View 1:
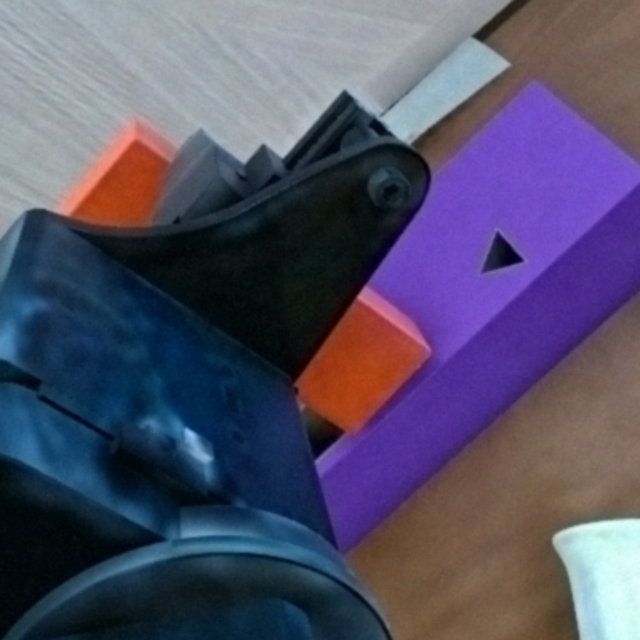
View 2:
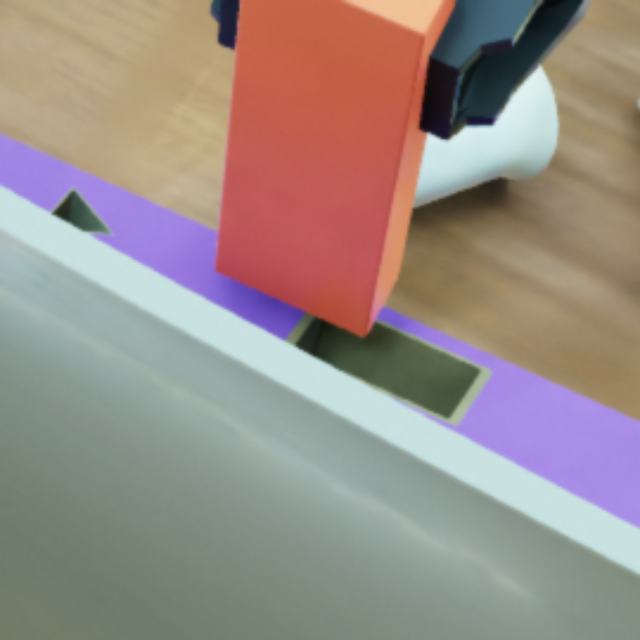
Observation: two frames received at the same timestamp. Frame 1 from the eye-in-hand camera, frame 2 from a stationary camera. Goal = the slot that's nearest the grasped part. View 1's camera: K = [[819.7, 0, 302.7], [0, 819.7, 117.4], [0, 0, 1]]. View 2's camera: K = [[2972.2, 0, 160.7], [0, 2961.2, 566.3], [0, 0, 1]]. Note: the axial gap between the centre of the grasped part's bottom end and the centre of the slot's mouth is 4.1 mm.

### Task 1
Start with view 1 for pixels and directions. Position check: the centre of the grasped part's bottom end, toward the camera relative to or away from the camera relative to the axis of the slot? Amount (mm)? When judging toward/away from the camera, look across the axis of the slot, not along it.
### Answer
14.7 mm toward
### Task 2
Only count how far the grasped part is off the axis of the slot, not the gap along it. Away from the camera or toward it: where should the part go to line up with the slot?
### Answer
Away from it
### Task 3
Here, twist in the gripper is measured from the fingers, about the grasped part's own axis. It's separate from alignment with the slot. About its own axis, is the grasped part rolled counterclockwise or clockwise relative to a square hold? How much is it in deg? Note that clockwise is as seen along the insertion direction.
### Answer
1 deg clockwise
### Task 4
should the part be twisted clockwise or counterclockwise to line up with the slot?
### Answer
clockwise
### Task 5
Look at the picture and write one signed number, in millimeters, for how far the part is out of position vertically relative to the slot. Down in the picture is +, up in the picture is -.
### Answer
-13.4 mm
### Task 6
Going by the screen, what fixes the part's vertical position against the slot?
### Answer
Bring it lower
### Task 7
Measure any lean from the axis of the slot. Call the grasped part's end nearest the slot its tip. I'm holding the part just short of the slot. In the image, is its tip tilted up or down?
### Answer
Down
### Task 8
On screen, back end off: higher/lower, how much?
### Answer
Higher, 6°
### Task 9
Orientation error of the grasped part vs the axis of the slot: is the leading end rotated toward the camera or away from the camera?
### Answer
toward
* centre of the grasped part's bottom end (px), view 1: [385, 378]
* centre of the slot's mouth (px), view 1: [330, 413]
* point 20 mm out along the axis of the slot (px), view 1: [281, 391]
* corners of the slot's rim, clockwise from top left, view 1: [282, 428], [359, 355], [383, 397], [301, 473]
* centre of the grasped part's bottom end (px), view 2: [305, 274]
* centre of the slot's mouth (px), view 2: [387, 358]
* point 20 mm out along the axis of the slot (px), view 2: [411, 271]
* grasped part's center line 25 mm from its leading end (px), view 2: [317, 195]
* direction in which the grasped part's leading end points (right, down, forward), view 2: [-0.03, 0.42, 0.91]
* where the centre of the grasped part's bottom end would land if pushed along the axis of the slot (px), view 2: [301, 292]
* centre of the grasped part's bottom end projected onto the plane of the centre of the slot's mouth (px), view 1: [394, 383]
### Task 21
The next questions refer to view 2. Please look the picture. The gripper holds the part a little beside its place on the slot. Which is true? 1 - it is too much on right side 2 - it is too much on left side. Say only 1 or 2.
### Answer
2
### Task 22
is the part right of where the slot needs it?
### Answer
no
